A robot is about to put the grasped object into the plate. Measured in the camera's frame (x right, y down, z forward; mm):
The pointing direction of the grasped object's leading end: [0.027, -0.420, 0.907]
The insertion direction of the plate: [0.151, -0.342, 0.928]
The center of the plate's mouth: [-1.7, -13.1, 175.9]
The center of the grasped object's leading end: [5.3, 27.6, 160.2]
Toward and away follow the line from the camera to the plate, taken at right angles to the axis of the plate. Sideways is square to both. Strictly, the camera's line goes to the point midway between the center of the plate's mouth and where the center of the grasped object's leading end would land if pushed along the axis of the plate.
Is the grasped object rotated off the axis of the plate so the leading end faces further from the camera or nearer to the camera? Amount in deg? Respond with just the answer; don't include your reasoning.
2° nearer

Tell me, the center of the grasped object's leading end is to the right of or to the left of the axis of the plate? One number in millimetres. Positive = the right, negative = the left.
21.1

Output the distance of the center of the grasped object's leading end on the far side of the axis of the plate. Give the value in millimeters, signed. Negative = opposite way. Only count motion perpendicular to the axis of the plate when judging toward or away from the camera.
27.6

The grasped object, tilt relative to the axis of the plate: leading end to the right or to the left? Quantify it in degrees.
8° left
